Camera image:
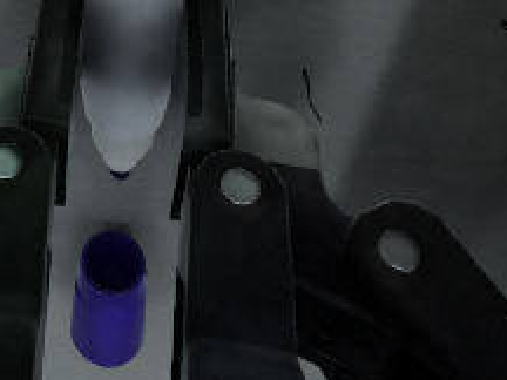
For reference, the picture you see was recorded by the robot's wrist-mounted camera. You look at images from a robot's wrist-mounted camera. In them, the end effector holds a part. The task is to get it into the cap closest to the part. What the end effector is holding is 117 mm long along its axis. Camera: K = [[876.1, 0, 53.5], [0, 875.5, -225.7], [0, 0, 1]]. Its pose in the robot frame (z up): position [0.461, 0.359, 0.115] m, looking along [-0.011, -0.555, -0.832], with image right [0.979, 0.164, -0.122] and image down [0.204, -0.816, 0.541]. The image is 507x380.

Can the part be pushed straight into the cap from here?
Yes. It's lined up and straight, so guide it straight in.

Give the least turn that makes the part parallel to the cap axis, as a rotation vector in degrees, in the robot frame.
[-2, 0, -1]

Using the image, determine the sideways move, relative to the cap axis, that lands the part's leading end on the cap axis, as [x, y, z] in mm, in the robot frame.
[-0.2, 0.0, 0.0]

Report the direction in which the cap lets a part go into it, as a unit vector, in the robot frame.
[0.15, -0.99, 0.00]

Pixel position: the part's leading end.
[121, 174]

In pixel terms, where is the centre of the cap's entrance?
[113, 261]

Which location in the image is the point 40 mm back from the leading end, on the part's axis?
[130, 47]

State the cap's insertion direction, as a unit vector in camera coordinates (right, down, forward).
[-0.01, 0.84, 0.55]

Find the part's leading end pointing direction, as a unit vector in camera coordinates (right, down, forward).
[0.00, 0.82, 0.58]

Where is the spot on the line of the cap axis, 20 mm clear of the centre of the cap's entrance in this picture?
[117, 211]

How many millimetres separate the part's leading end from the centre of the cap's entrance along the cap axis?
33.3 mm

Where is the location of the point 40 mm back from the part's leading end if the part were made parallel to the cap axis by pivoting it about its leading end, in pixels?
[133, 42]

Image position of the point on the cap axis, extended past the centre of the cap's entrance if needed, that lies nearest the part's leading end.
[120, 174]

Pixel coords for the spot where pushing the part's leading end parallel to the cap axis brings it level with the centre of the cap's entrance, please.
[113, 261]
